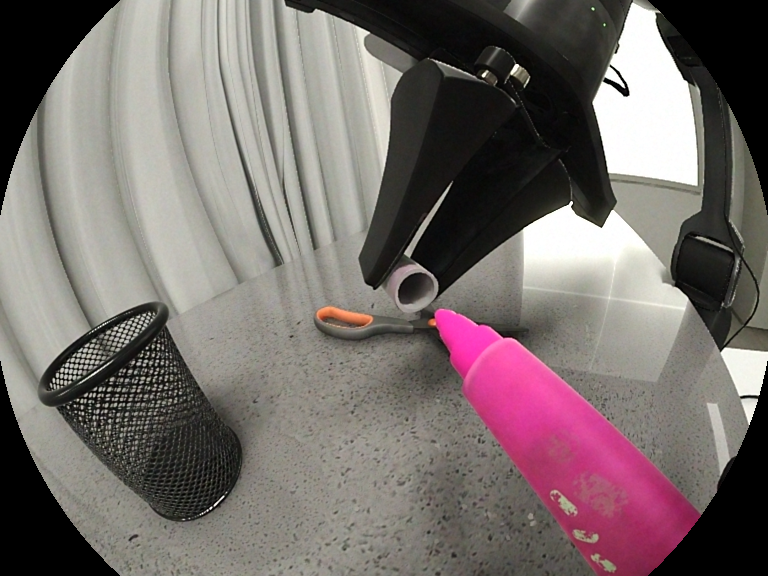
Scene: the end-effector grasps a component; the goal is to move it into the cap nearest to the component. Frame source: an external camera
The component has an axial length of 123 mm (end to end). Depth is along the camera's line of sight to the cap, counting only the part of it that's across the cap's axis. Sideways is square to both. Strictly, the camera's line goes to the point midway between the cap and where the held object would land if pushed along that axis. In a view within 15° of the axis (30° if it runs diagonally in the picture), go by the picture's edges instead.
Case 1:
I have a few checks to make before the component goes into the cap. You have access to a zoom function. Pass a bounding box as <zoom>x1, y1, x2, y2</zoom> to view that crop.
<zoom>380, 260, 500, 380</zoom>
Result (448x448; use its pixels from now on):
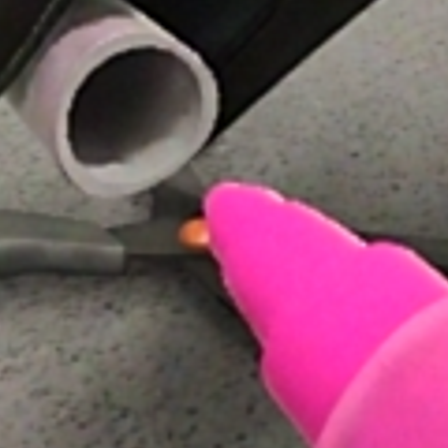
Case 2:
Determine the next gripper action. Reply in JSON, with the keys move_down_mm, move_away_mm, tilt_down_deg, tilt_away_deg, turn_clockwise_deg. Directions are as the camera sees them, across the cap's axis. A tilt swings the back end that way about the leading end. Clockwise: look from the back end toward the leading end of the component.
{"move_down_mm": 0.0, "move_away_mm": 0.4, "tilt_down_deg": -1, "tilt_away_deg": 0, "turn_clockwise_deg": 0}
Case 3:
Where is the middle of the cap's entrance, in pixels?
(136, 116)
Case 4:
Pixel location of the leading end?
(217, 196)
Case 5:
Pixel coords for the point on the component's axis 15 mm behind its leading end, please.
(329, 310)
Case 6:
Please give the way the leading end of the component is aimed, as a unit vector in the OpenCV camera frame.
[-0.29, -0.38, 0.88]
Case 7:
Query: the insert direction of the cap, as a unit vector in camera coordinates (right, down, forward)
[-0.29, -0.38, 0.88]
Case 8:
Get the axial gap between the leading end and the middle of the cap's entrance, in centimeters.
1.51
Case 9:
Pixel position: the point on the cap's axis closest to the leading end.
(220, 198)
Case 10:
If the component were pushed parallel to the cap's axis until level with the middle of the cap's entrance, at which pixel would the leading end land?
(133, 114)
